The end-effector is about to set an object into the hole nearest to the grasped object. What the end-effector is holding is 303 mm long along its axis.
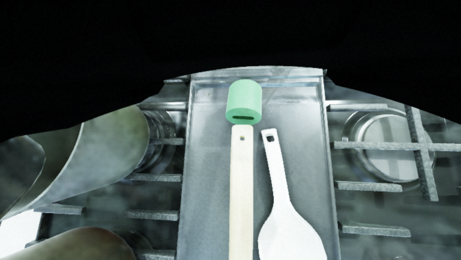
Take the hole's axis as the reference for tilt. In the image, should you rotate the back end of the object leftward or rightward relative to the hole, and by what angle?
Leftward, 4°
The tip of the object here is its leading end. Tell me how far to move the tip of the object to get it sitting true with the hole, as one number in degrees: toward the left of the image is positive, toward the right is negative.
-4°
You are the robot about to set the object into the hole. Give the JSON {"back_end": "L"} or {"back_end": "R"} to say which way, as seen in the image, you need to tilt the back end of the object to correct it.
{"back_end": "L"}
